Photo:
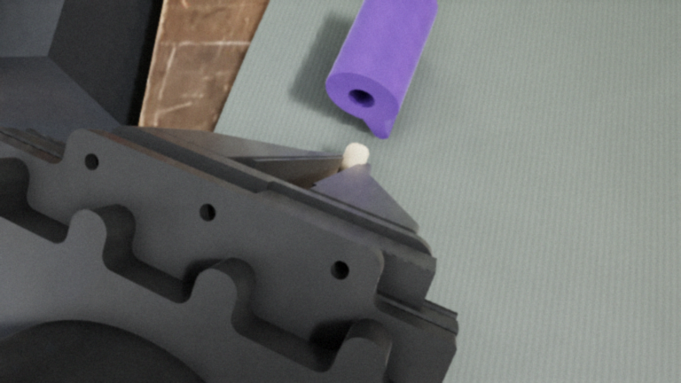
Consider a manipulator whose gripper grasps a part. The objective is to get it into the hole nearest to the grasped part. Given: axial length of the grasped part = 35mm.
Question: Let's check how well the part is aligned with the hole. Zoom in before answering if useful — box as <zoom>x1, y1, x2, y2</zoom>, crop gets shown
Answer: <zoom>300, 70, 410, 180</zoom>
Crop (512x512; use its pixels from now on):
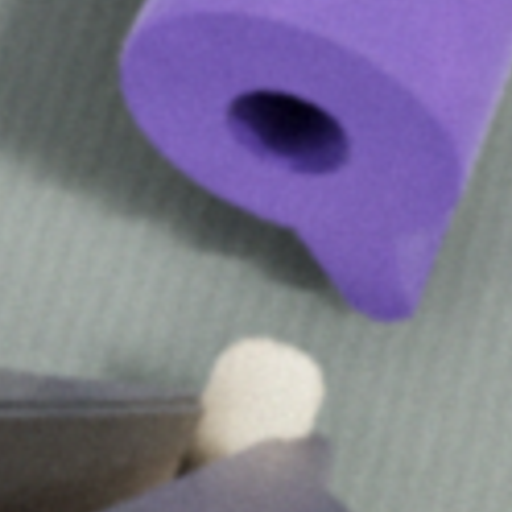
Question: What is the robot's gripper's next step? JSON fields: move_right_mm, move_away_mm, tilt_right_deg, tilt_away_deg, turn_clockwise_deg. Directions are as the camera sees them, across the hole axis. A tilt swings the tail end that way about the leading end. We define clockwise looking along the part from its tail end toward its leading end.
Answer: {"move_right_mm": -5.8, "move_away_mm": -7.8, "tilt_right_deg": 0, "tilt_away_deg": -1, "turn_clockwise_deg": 0}
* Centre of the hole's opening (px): (287, 133)
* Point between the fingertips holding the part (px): (244, 495)
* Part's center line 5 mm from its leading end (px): (256, 413)
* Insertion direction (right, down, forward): [0.36, -0.88, 0.31]
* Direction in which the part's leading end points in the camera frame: [0.36, -0.88, 0.30]
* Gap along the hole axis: 13.0 mm
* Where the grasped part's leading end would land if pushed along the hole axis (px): (338, 213)
